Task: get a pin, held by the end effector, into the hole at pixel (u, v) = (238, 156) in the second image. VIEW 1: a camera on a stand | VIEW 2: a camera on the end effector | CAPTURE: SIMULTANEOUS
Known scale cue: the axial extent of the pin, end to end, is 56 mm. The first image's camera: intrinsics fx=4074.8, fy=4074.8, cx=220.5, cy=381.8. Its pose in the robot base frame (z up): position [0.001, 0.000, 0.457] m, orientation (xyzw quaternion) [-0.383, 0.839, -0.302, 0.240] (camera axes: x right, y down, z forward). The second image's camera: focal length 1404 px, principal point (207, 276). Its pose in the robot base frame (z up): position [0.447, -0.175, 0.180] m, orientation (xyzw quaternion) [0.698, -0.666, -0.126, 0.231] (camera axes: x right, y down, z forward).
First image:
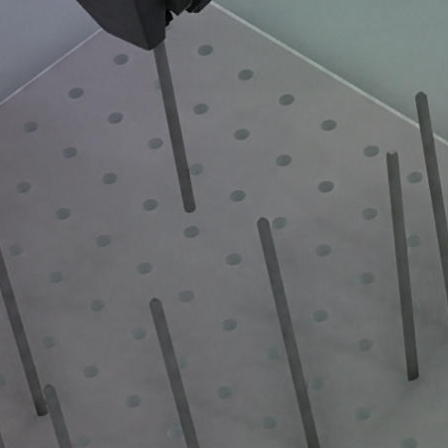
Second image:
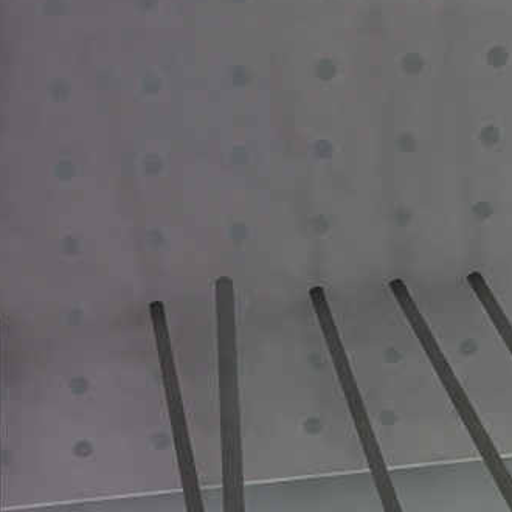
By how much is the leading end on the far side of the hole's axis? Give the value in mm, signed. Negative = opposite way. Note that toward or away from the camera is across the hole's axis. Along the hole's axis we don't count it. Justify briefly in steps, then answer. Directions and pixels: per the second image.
The second image: leading end at (224, 279), hole at (238, 156)
The first image: leading end at (190, 210), hole at (272, 354)
Let g be the gap along the axis, d the offset away from the second image's camera, and s the offset to the right in the second image
s ≈ -5.3 mm
In the second image it looks 10.3 mm out along the axis: 0.44 g + 0.9 d + 0.03 s = 10.3
In the first image it looks 22.6 mm out along the axis: 0.71 g - 0.46 d + 0.53 s = 22.6
Solving: g = 32.9 mm, d = -4.5 mm
So: -4.5

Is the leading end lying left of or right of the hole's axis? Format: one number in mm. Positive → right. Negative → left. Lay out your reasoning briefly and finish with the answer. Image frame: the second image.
Leading end at (224, 279), hole at (238, 156)
Gap along the axis ≈ 32.7 mm
Pushed straight in, it lands at (183, 137)
Its miss has a component of 46.2 px left
Scale that way ≈ 8.79 px/mm
Offset = 46.2 / 8.79 = 5.3 mm
So: -5.3

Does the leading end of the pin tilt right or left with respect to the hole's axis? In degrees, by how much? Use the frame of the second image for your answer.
10° right

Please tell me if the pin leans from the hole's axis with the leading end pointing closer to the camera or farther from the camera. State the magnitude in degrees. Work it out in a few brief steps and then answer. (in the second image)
Leading end at (224, 279)
20 mm back along its center line: (231, 443)
If it were straight, that would be at (259, 401)
The difference has a component of 36.5 px farther from the camera
At about 9.89 px/mm, that's 36.5 / 9.89 = 3.7 mm
Its rear end leans asin(3.7 / 20) = 11° that way, so its leading end points closer to the camera
So: 11° closer
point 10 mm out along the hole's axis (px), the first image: (261, 306)
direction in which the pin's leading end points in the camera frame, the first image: [0.10, 0.51, 0.86]
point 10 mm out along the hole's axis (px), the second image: (251, 194)
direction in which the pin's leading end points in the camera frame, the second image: [-0.02, -0.68, 0.74]
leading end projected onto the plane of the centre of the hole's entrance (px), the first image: (229, 369)

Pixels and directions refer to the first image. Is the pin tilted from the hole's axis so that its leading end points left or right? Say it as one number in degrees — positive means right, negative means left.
-2
